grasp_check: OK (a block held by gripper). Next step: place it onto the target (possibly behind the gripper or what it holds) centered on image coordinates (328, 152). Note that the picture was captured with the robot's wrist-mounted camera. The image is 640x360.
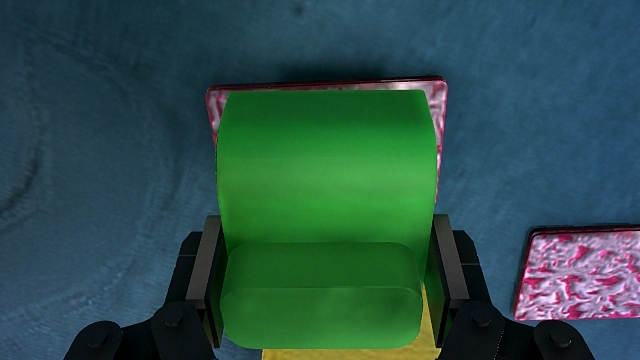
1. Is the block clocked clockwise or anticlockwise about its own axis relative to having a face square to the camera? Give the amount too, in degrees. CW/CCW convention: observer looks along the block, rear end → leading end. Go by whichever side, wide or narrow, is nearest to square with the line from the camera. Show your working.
Across its leading end, its midline runs from (238, 167) to (416, 166)
Square to the camera, that would run from (238, 166) to (416, 167)
So it's rolled about 1° anticlockwise
So: 1 degree anticlockwise
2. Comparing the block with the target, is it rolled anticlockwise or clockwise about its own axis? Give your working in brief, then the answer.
Across its leading end, its midline runs from (238, 167) to (416, 166)
Matched to the target, that would run from (238, 169) to (416, 164)
So it's rolled about 2° clockwise
So: clockwise
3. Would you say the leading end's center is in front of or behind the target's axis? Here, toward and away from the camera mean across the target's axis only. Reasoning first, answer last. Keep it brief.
Leading end at (327, 166), target at (328, 152)
Gap along the axis ≈ 19.3 mm
Pushed straight on, it lands at (326, 137)
Its miss has a component of 14.6 px toward the viewer
Scale that way ≈ 2.16 px/mm
Offset = 14.6 / 2.16 = 6.8 mm
So: in front
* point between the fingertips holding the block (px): (327, 236)
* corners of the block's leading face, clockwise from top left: (227, 90), (424, 88), (409, 230), (246, 231)
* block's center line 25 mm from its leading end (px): (326, 212)
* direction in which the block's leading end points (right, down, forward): [0.01, -0.61, 0.79]
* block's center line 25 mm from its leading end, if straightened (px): (327, 212)
